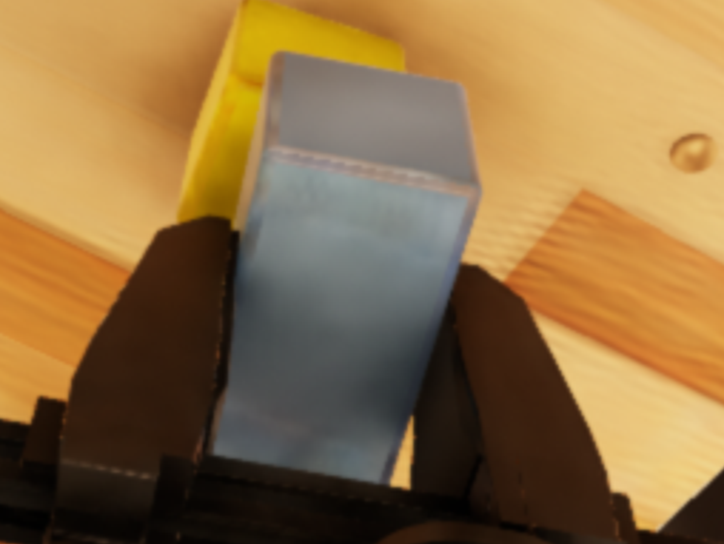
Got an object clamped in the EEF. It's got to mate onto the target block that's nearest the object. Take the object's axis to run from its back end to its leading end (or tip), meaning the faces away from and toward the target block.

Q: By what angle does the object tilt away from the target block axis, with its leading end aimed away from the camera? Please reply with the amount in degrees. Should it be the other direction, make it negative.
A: 1
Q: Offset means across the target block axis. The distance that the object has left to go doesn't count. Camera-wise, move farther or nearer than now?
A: Nearer
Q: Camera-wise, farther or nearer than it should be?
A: Farther
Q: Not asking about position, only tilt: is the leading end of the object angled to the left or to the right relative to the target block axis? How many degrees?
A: left, 1°
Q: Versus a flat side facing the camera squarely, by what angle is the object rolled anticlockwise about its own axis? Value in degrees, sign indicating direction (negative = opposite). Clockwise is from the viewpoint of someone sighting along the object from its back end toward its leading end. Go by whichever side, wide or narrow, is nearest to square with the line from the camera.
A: -12
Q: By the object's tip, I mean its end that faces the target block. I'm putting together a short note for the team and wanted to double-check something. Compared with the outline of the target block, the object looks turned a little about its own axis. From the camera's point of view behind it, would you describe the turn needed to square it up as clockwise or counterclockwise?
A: Clockwise
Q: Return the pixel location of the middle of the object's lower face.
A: (327, 228)
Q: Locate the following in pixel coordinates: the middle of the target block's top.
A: (289, 183)
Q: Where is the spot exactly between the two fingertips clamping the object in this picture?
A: (329, 298)
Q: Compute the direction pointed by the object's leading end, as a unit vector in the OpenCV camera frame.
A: [0.06, -0.48, 0.88]
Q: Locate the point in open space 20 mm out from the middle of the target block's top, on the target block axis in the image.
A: (283, 261)
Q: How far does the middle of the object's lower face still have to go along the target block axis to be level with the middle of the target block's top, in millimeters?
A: 4 mm
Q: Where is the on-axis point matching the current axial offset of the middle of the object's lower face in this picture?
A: (288, 196)
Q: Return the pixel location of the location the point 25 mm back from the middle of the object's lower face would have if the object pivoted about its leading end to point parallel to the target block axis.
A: (324, 334)
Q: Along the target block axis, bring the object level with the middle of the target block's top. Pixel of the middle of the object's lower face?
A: (328, 214)
